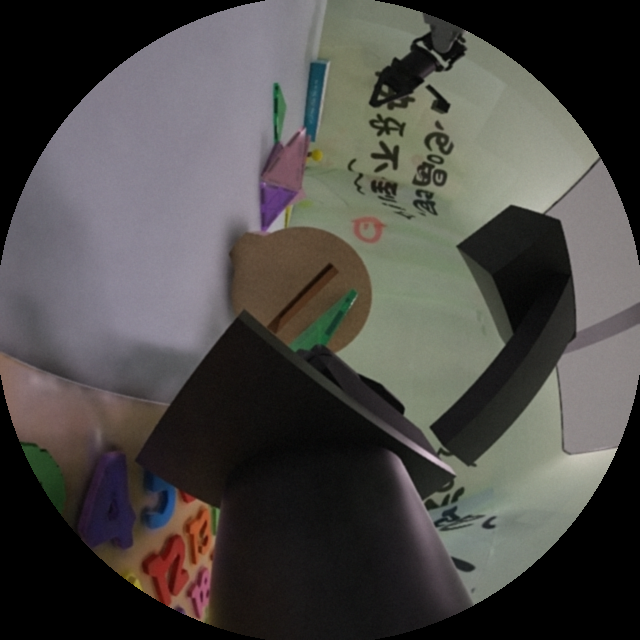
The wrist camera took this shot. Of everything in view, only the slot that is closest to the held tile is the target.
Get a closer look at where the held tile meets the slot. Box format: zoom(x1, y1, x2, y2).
zoom(210, 220, 390, 400)
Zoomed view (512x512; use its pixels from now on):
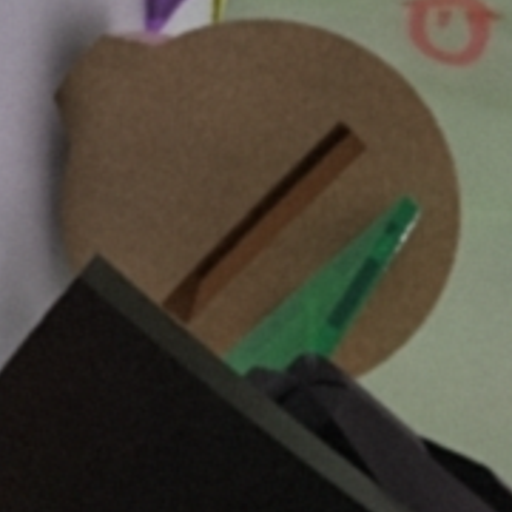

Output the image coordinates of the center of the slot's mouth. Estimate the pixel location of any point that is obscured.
[258, 228]

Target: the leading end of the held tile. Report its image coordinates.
[315, 286]

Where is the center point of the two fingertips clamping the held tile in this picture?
[255, 391]

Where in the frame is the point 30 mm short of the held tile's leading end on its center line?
[314, 342]

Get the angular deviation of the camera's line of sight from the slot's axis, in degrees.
19 deg

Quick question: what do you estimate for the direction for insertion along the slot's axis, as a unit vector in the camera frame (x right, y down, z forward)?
[-0.03, -0.40, 0.92]

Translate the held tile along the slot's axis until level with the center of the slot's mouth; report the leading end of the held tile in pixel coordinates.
[314, 268]

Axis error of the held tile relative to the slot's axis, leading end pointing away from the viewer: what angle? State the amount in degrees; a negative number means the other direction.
-2

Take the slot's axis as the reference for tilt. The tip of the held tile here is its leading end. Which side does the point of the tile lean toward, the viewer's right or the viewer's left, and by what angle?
The viewer's right, 2°

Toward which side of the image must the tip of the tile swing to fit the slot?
Left

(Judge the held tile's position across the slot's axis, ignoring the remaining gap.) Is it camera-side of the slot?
No.
